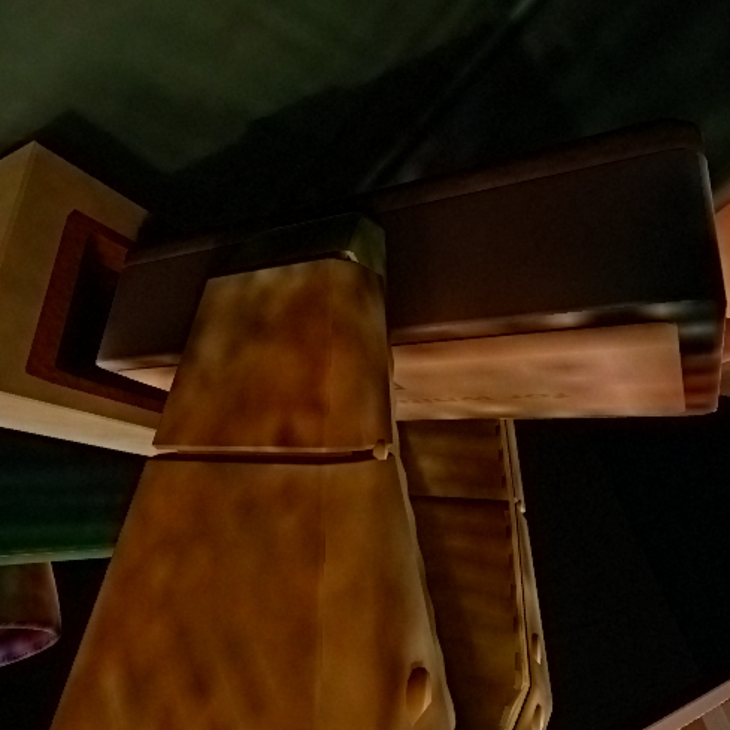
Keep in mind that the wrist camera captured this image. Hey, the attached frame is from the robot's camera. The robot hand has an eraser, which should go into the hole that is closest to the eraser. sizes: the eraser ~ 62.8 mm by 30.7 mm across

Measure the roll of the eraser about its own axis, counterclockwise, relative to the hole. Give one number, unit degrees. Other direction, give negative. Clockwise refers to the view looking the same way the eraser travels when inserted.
0
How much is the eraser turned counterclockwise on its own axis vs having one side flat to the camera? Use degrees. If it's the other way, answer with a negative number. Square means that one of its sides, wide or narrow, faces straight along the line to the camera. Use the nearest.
-24
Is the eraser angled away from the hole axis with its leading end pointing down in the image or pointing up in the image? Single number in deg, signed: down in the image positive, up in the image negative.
-5
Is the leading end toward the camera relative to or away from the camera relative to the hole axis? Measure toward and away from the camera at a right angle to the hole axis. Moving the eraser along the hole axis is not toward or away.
away
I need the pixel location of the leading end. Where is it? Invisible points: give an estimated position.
(202,347)
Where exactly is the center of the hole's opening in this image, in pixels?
(187,343)
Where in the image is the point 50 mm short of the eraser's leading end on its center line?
(357,330)
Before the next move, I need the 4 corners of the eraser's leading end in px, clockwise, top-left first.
(124,248), (278,335), (263,424), (90,365)
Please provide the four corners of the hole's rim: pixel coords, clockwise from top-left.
(89,229), (273,327), (263,431), (53,369)
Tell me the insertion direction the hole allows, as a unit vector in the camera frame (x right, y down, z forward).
[-0.87, 0.18, 0.46]
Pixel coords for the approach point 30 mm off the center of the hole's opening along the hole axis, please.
(272,323)
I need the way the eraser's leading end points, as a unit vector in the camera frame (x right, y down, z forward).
[-0.89, 0.09, 0.45]
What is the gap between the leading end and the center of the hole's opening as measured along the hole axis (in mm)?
2.4 mm
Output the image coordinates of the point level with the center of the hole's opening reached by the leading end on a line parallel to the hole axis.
(196,348)
